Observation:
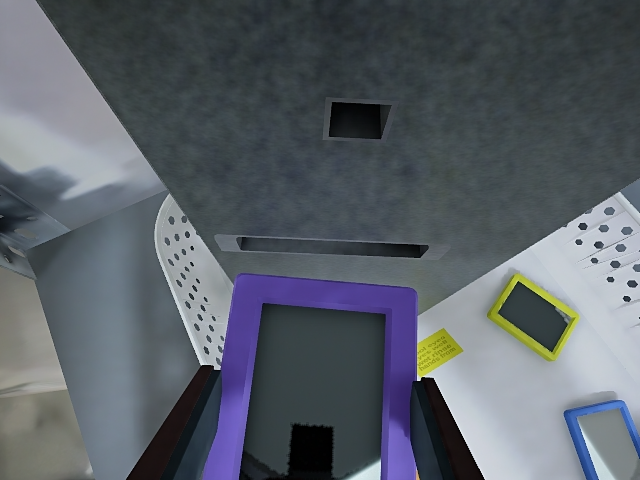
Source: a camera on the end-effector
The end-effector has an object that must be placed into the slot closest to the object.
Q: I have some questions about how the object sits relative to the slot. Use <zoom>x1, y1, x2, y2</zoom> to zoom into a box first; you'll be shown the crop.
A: <zoom>180, 170, 490, 480</zoom>
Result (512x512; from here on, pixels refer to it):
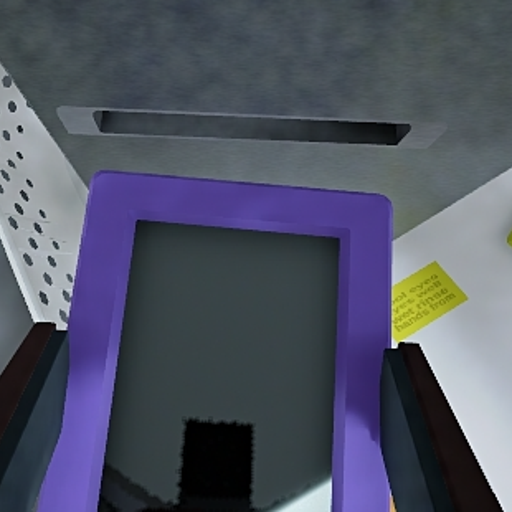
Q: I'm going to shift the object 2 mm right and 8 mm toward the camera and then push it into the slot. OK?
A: No. Tilt the object's tail end 3° right, pivoting on its leading end. Then make that move, and guide it straight in.
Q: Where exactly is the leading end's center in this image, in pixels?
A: (241, 185)
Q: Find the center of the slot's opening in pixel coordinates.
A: (251, 128)
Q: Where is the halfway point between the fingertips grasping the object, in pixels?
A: (225, 355)
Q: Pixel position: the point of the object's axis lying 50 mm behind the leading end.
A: (222, 410)
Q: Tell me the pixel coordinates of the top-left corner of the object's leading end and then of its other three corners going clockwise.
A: (91, 164), (394, 191), (381, 204), (101, 179)
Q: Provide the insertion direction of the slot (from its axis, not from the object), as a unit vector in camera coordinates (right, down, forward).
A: [0.03, -0.94, 0.34]
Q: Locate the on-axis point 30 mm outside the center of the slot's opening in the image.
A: (248, 258)
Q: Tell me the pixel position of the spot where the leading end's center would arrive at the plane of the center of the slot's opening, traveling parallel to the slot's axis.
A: (242, 139)
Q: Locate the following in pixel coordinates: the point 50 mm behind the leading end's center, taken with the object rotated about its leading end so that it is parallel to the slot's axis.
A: (235, 411)
